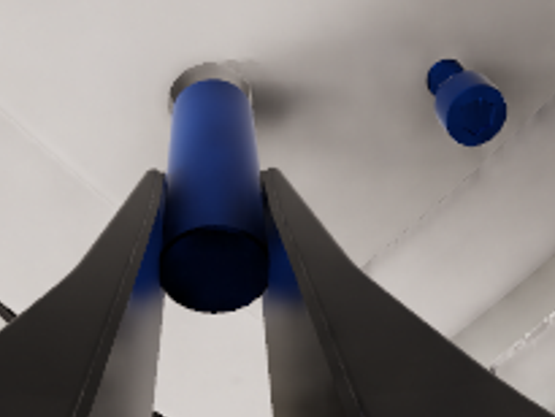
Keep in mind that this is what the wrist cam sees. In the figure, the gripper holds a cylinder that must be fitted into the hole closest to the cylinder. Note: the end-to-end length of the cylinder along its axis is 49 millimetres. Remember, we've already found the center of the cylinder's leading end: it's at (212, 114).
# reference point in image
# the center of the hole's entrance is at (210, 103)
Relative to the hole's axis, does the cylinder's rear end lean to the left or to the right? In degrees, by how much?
0°

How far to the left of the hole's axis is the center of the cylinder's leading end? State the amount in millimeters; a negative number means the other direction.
-0.5

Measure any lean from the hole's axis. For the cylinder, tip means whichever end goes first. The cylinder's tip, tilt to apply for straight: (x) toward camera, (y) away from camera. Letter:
y

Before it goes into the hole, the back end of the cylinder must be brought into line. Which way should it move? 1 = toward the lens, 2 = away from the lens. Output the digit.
1

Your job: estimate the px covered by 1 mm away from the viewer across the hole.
4.5

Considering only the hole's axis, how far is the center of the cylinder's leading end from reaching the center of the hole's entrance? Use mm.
5.0 mm

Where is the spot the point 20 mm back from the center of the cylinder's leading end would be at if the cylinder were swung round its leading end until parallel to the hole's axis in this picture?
(212, 161)

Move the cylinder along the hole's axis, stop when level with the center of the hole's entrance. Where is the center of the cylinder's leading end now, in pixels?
(212, 105)
